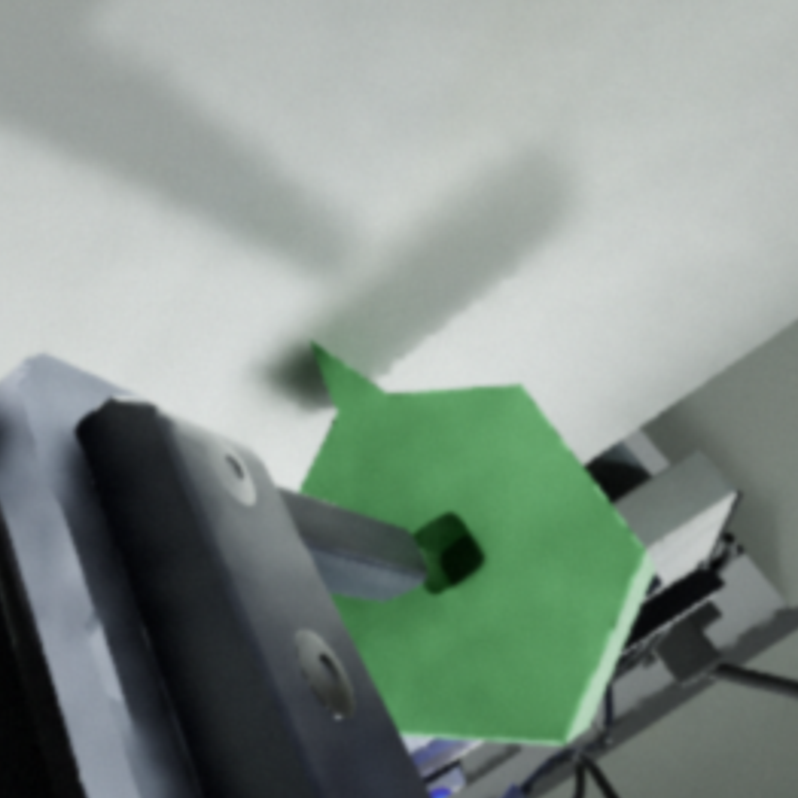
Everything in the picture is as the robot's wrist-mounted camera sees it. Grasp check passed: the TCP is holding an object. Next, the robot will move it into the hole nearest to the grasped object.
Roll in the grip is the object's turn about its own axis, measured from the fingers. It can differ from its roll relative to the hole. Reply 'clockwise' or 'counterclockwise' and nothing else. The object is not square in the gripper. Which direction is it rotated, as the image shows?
clockwise

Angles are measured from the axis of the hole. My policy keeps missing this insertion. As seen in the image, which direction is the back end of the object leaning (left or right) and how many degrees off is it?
Left, 7 degrees

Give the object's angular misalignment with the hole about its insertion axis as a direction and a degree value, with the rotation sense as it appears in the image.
clockwise 6 deg

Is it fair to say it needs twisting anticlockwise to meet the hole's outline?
Yes

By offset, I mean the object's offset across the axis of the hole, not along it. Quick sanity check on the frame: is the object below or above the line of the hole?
Below

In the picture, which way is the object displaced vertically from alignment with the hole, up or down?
Down

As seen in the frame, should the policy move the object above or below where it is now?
Above

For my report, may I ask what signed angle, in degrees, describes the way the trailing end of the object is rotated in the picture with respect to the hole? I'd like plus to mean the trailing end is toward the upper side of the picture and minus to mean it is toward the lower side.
+2°

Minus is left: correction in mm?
5.1 mm
